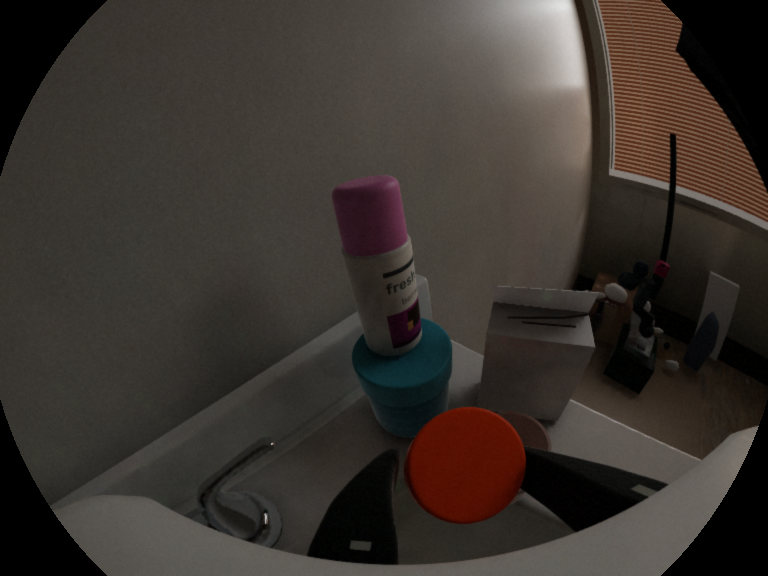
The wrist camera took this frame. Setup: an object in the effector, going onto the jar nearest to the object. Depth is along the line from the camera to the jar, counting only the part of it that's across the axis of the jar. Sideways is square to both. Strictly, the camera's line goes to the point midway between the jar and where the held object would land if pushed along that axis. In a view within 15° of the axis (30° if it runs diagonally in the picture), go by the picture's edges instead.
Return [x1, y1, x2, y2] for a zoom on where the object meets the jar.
[240, 256, 560, 576]
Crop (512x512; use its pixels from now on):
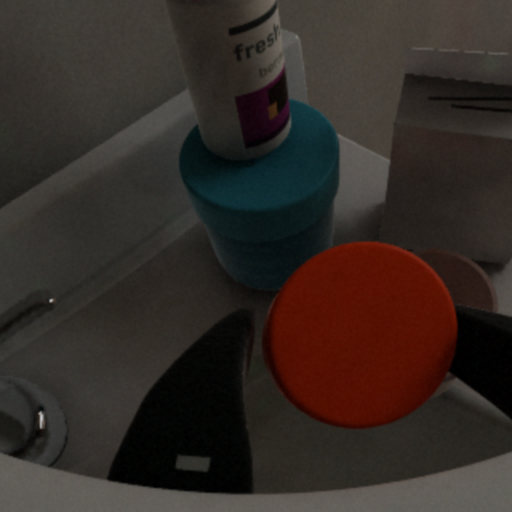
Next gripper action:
Swing the object's tail end 16.7° left and 11.2° away from the camera, pivoting on its leading end. Shift the object 22.1 mm right and 27.2 mm away from the camera. Then slide it straight on.
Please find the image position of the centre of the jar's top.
(433, 305)
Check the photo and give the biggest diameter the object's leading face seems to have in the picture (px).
175 px
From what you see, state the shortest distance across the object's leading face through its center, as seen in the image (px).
165 px
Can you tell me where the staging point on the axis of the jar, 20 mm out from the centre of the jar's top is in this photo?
(444, 281)
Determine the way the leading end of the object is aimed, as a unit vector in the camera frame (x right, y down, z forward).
[0.00, 0.64, 0.77]
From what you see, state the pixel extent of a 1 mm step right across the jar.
2.6
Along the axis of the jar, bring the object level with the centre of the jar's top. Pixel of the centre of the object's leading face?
(349, 354)
